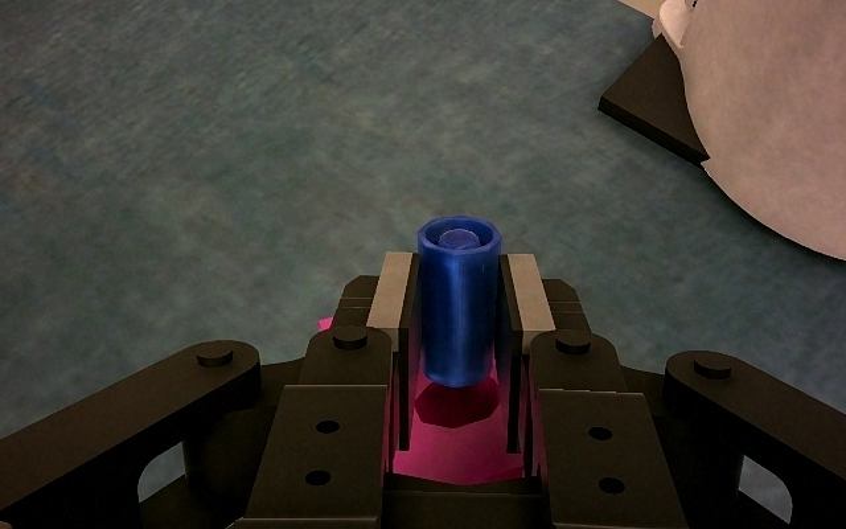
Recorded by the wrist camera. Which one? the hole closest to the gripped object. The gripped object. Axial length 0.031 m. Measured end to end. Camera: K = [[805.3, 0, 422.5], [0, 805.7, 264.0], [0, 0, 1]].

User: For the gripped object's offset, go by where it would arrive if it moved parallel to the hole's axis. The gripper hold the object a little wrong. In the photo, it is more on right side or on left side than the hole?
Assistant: Right side
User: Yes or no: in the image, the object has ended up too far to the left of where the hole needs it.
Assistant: No
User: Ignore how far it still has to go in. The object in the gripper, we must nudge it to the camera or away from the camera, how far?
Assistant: Away from the camera, 7.0 mm.
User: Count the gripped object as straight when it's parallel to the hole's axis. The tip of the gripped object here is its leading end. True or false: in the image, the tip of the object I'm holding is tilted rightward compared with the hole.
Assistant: False
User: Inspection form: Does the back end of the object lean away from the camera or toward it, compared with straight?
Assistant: The back end leans 5° toward the camera.
